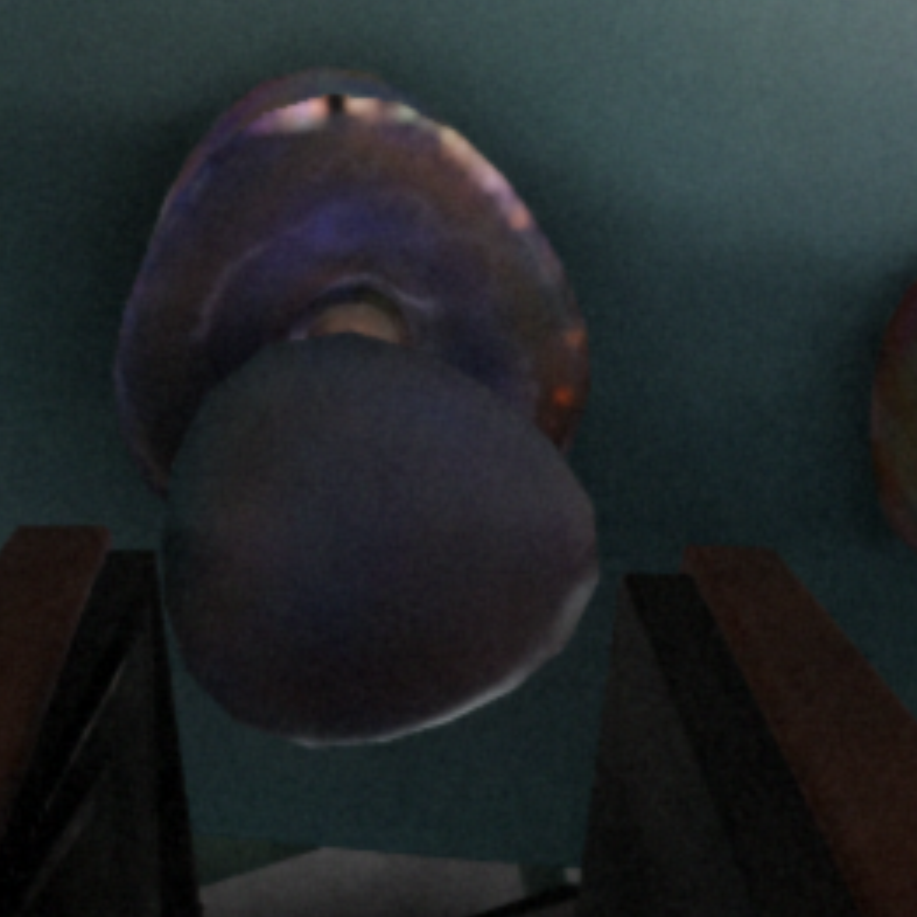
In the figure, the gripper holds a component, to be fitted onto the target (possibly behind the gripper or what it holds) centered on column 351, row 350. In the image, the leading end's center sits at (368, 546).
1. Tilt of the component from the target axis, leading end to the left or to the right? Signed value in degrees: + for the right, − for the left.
3
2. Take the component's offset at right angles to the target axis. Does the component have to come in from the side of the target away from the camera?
Yes
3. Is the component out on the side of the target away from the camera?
Yes
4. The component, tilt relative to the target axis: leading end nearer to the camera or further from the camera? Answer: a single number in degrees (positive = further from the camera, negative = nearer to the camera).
2
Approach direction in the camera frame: [-0.08, -0.47, 0.88]
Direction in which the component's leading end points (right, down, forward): [-0.03, -0.46, 0.89]
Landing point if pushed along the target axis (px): (360, 503)
